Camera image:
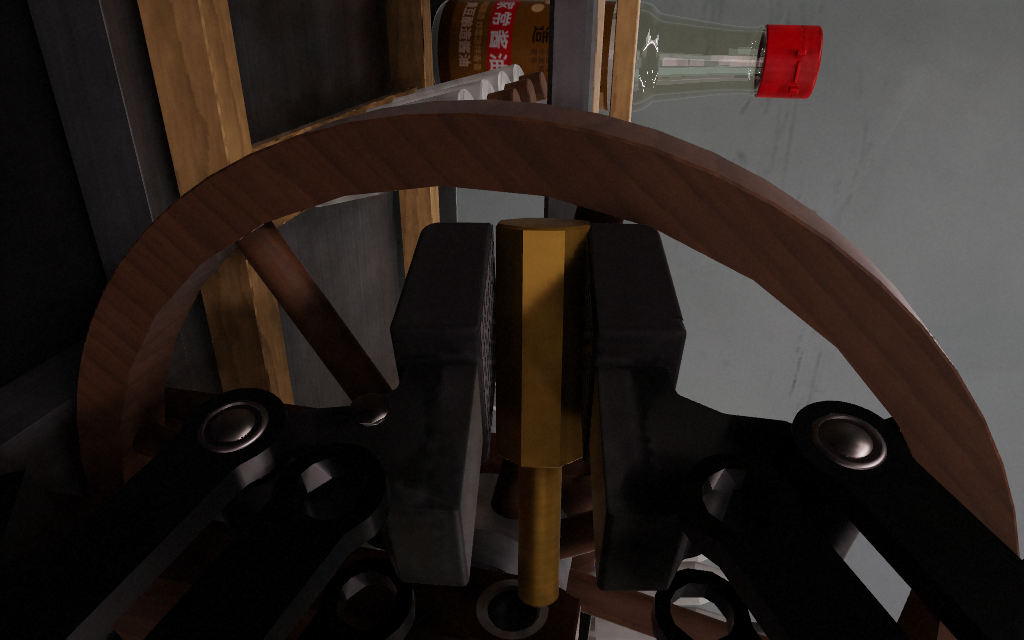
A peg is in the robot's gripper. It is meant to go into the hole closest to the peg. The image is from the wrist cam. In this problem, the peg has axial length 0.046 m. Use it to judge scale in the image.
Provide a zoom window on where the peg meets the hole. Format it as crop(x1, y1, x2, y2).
crop(370, 280, 730, 640)
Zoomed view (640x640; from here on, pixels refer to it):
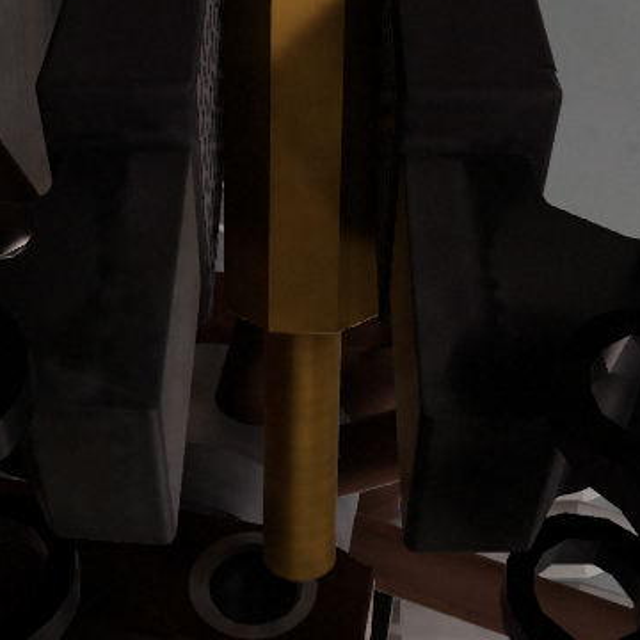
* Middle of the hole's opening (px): [253, 584]
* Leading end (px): [298, 567]
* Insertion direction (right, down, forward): [0.02, 0.90, 0.44]
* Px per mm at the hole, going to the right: 14.3
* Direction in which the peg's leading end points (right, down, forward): [0.00, 0.97, 0.25]
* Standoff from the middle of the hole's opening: 0.19 cm
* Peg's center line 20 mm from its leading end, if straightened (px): [297, 335]
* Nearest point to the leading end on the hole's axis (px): [252, 564]
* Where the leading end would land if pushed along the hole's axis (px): [299, 587]
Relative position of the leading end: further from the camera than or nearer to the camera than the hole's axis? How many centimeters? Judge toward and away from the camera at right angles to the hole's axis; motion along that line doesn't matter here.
0.03 cm nearer
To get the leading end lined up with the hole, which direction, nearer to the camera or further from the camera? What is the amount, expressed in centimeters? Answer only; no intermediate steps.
0.03 cm further
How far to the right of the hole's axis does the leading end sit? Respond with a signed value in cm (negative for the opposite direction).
0.32
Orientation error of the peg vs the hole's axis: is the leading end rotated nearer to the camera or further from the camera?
Nearer
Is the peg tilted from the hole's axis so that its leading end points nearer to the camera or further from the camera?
Nearer
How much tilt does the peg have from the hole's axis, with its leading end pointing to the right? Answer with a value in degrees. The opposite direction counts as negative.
-1
